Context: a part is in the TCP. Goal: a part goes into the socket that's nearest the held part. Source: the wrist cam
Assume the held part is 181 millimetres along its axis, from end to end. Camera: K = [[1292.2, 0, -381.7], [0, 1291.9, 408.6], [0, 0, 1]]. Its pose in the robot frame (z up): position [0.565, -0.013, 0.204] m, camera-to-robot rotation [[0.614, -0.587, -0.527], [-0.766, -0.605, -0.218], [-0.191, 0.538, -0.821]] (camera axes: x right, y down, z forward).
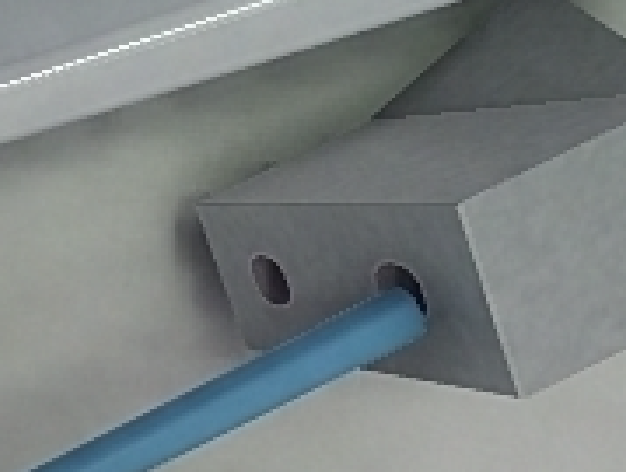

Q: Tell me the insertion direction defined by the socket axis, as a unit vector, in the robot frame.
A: [0.79, -0.44, -0.43]
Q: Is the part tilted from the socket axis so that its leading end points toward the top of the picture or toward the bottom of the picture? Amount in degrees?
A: 0.6 deg up
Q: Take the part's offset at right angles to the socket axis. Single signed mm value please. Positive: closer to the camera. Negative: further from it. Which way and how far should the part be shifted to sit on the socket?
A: -2.8
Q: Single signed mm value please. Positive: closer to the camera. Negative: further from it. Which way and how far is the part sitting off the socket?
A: 2.8
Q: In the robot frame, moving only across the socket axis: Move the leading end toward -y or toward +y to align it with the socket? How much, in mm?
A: 1.3 mm +y
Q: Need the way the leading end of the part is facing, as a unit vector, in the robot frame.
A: [0.80, -0.43, -0.43]
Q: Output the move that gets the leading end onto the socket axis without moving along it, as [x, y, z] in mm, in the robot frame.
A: [-1.2, 1.3, -3.6]
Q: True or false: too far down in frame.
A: True
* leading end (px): [408, 311]
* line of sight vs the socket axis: 58.3 deg
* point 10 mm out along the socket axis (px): [337, 322]
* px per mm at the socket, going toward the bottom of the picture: 7.2
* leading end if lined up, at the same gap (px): [386, 299]
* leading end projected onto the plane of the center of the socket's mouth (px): [422, 304]
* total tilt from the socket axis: 0.7 deg
